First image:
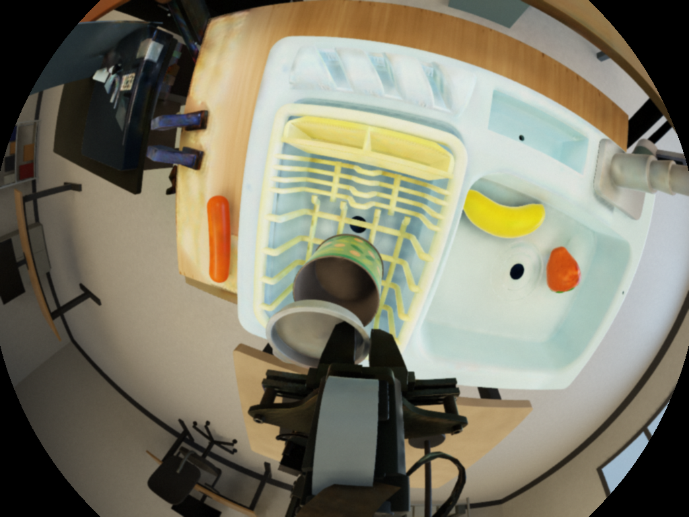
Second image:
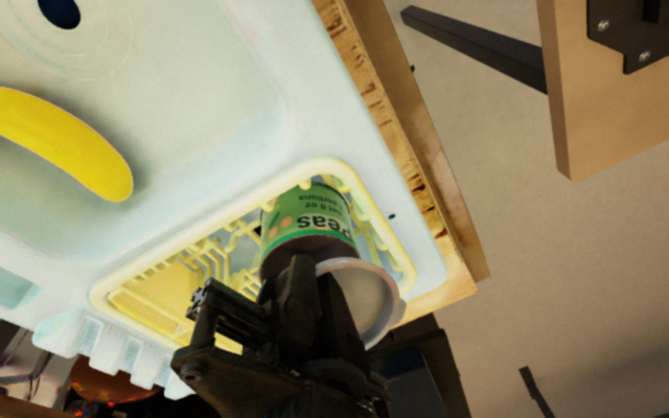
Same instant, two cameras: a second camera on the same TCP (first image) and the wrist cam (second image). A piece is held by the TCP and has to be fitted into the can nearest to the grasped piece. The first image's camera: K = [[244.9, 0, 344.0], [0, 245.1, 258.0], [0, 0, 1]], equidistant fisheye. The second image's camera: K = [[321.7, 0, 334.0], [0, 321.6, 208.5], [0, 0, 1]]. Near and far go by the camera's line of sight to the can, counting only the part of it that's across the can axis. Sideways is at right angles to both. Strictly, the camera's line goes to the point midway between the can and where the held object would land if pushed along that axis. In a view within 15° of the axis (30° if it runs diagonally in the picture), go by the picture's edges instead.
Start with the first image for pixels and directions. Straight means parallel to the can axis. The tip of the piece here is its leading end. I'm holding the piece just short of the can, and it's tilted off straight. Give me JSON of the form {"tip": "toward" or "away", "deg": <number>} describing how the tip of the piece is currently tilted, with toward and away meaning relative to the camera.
{"tip": "toward", "deg": 11}
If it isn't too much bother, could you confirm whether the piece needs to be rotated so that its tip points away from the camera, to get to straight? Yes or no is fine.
Yes
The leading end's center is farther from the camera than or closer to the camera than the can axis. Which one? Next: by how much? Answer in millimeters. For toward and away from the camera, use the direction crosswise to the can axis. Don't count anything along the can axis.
13 mm farther
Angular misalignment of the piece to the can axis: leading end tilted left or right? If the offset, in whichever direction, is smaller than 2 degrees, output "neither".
left
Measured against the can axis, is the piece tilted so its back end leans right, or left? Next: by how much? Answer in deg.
10 degrees right
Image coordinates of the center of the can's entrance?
[334, 297]
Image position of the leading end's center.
[319, 332]
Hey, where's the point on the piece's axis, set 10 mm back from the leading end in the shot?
[316, 344]
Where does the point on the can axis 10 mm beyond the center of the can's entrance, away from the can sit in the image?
[331, 304]
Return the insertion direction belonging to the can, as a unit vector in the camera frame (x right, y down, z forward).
[0.17, -0.33, 0.93]
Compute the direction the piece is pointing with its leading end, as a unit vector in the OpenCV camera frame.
[0.08, -0.55, 0.83]
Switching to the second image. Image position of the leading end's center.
[336, 302]
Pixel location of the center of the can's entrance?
[311, 272]
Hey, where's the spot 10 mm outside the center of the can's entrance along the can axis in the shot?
[312, 285]
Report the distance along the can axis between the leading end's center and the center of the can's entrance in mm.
27 mm
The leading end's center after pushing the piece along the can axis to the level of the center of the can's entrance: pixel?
[330, 266]
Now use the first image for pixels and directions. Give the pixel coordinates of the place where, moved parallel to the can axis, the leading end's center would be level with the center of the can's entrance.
[328, 311]
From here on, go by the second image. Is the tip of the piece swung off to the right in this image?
No.
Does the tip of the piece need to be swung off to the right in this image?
Yes.
